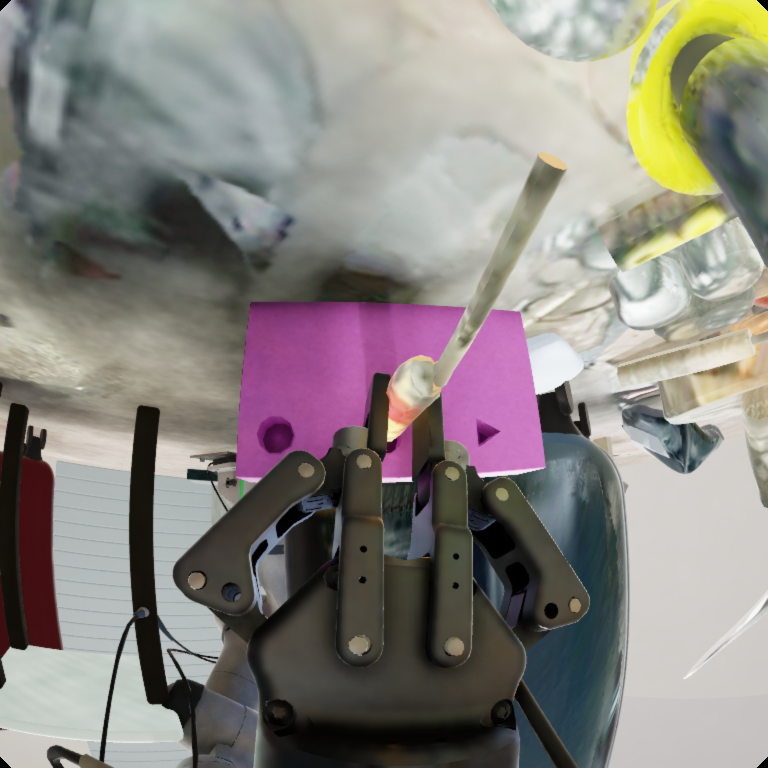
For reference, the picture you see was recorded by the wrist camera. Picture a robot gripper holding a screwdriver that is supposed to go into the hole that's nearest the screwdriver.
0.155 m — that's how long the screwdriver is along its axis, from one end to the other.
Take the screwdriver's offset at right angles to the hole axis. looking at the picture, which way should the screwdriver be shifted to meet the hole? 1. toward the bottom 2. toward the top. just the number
1

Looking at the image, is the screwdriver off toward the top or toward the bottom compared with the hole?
It's off toward the top of the image.

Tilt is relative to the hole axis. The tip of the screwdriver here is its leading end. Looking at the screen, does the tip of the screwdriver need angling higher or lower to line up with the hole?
Higher

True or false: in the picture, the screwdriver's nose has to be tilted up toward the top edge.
True

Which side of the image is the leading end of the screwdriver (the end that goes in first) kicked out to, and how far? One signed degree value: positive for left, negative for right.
2°

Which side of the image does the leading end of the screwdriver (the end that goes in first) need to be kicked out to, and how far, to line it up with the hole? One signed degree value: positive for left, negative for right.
-2°

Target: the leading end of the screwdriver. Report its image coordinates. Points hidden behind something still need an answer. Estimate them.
x=385, y=425

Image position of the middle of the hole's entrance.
x=384, y=434

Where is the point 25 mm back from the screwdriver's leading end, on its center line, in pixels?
x=394, y=410

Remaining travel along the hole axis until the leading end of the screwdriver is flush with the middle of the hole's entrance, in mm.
Can't tell exactly when looking along the axis: about 0 to 6 mm. A side view would settle it.

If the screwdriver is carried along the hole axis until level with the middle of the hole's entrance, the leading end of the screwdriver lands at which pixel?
x=385, y=426
